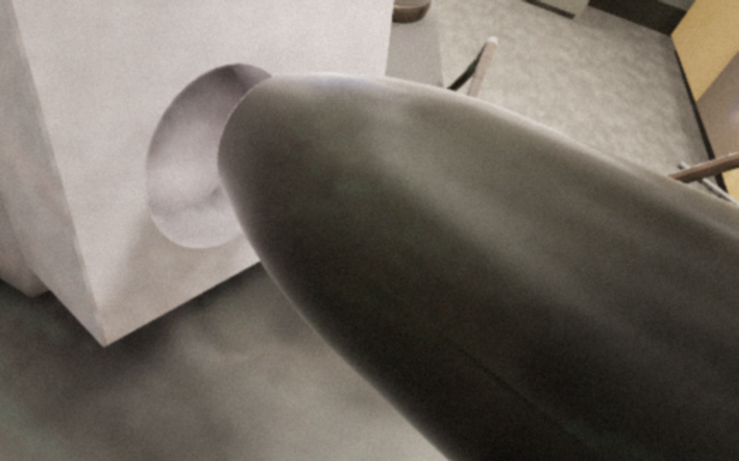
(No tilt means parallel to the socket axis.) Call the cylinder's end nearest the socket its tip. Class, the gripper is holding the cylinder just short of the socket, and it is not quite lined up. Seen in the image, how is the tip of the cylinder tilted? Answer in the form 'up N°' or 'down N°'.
up 4°
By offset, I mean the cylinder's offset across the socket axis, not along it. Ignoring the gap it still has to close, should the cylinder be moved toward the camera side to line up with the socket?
No
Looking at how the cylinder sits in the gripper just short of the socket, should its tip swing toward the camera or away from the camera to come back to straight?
Its tip should swing 5° toward the camera.
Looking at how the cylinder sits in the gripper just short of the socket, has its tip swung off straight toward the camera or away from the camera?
Its tip has swung 5° away from the camera.
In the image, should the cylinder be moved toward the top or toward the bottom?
Bottom
